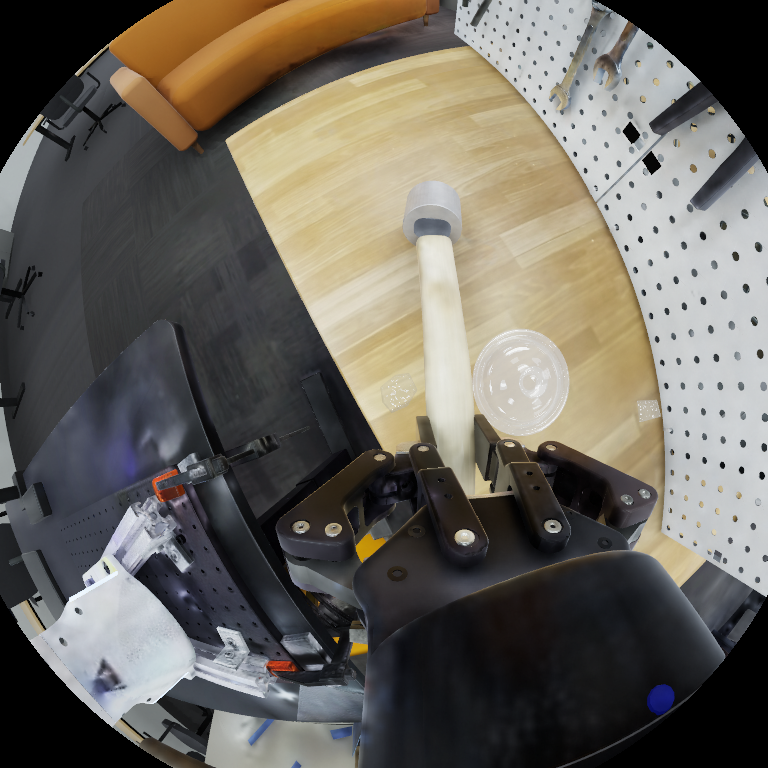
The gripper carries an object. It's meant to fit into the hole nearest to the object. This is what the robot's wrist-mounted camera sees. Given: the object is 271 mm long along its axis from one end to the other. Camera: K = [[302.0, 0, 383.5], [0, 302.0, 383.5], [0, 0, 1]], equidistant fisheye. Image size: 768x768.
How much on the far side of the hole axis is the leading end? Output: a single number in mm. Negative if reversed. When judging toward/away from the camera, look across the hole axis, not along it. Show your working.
Leading end at [433, 243], hole at [432, 229]
Gap along the axis ≈ 2.4 mm
Pushed straight in, it lands at [433, 241]
Its miss has a component of 11.9 px further from the camera
Scale that way ≈ 1.0 px/mm
Offset = 11.9 / 1.0 = 11.9 mm
So: 11.9
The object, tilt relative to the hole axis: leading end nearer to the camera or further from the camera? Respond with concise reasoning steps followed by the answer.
If it were straight, the object would be seen about 39° from end-on
It's seen about 44° from end-on
Its rear end leans 44 - 39 = 5° further from the camera, so its leading end points nearer to the camera
So: Nearer
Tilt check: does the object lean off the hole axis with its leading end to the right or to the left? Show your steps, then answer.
Leading end at [433, 243]
50 mm back along its center line: [439, 293]
If it were straight, that would be at [430, 288]
The difference has a component of 9.3 px to the right
At about 1.47 px/mm, that's 9.3 / 1.47 = 6.3 mm
Its rear end leans asin(6.3 / 50) = 7° that way, so its leading end points to the left
So: Left
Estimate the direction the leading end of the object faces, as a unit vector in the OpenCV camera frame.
[0.00, -0.94, 0.33]
